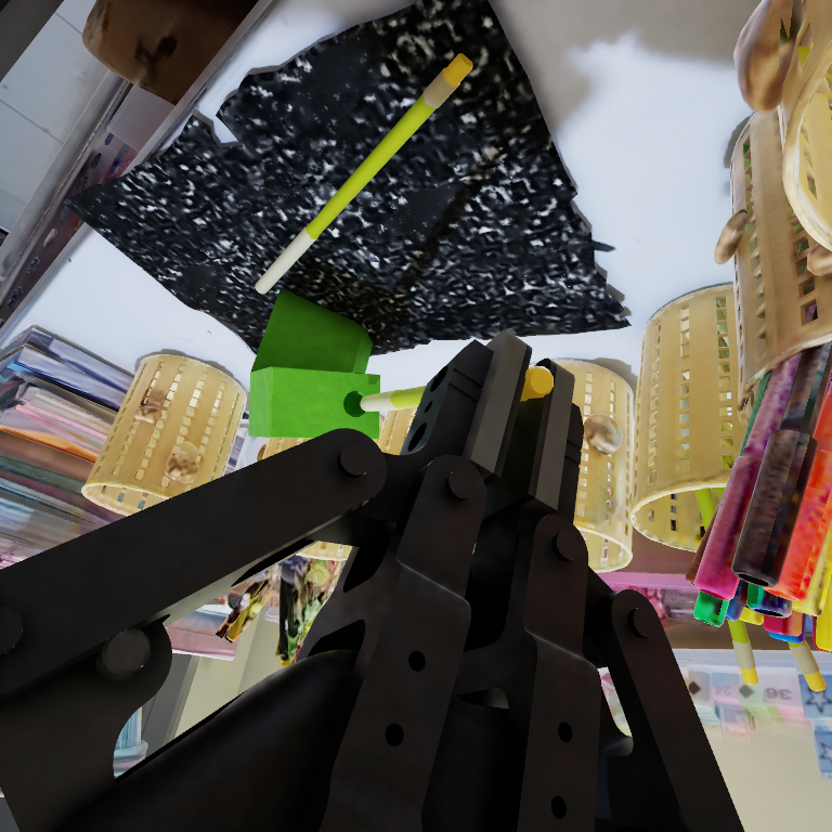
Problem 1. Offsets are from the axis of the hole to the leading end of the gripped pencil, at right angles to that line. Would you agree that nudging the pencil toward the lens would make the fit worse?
No
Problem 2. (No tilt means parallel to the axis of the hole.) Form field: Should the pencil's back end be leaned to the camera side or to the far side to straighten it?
The back end should be leaned 13° to the far side.
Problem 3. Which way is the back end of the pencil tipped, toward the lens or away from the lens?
Toward the lens
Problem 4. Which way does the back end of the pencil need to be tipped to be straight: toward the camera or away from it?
The back end needs to be tipped away from the camera.
